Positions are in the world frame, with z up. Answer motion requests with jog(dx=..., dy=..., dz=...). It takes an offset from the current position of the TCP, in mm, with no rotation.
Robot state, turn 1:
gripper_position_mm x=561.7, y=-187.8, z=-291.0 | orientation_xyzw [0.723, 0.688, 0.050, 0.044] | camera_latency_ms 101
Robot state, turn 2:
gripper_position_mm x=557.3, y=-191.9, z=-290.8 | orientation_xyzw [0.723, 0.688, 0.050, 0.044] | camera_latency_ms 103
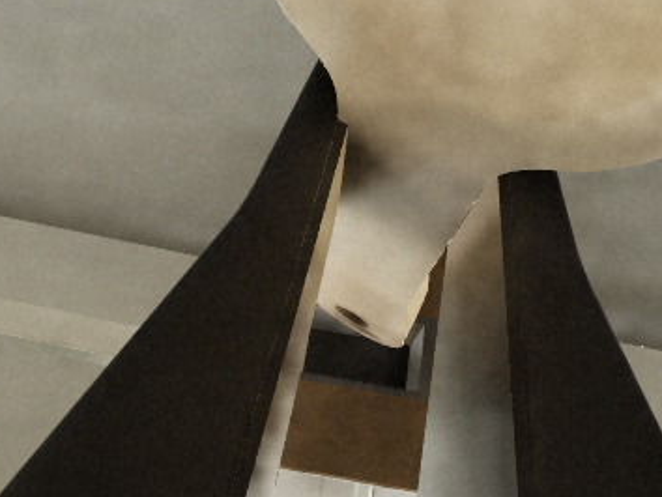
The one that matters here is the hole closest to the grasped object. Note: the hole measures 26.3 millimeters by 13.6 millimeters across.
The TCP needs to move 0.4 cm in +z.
jog(dx=0.0, dy=0.0, dz=4.0)

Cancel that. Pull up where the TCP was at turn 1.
x=561.7, y=-187.8, z=-291.0

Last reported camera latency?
103 ms
